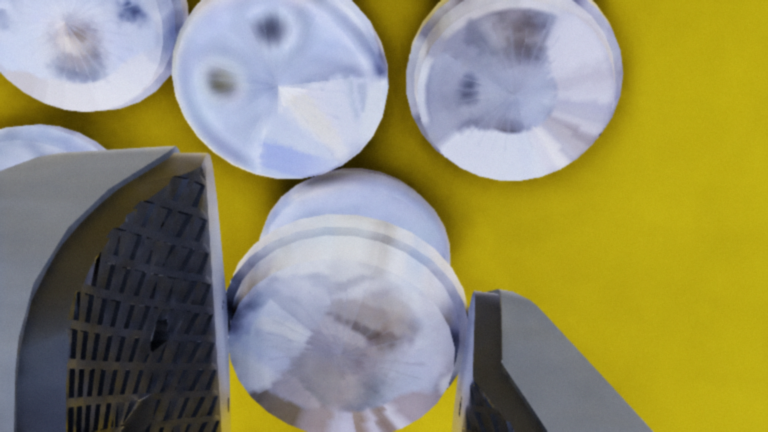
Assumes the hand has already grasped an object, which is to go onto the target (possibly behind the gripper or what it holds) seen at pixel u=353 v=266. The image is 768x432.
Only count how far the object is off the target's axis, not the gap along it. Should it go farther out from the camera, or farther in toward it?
Farther out from the camera, 9 mm.
